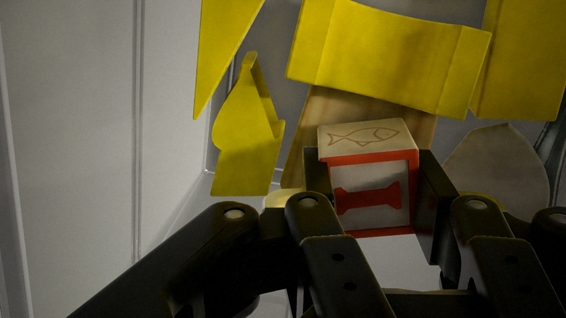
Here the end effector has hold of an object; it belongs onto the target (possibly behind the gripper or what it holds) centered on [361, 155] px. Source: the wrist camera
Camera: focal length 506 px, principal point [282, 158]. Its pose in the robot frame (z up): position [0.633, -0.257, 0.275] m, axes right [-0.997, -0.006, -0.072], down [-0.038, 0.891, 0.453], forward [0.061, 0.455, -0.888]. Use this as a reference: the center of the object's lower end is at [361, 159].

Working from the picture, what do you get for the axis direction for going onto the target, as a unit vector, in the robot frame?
[0.00, 0.00, -1.00]
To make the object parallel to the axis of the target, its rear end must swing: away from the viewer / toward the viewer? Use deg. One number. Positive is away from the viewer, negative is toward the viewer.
4
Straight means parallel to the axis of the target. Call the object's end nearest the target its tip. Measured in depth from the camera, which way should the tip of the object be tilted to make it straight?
Toward the camera
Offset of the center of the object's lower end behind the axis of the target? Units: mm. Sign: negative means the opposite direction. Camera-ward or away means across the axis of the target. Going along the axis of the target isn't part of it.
-5.2
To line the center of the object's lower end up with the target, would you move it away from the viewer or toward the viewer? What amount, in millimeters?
Away, 5.2 mm
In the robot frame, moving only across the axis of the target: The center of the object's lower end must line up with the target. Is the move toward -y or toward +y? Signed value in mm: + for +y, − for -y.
5.0
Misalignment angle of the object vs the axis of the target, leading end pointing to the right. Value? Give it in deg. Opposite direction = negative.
-2
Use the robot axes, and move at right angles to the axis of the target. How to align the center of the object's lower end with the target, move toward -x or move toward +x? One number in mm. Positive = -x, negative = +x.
1.3
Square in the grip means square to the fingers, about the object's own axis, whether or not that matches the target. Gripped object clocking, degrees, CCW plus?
+8°
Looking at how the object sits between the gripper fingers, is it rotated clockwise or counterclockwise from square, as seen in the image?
Counterclockwise
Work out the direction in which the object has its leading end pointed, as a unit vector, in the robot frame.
[0.01, 0.08, -1.00]
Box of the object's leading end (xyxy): [316, 116, 405, 199]
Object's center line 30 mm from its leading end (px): [370, 196]
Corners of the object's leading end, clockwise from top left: [316, 125], [402, 116], [405, 191], [324, 199]
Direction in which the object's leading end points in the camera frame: [0.06, -0.38, 0.92]
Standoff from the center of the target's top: 13.8 mm
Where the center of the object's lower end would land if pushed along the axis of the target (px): [359, 143]
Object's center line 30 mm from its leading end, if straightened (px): [368, 202]
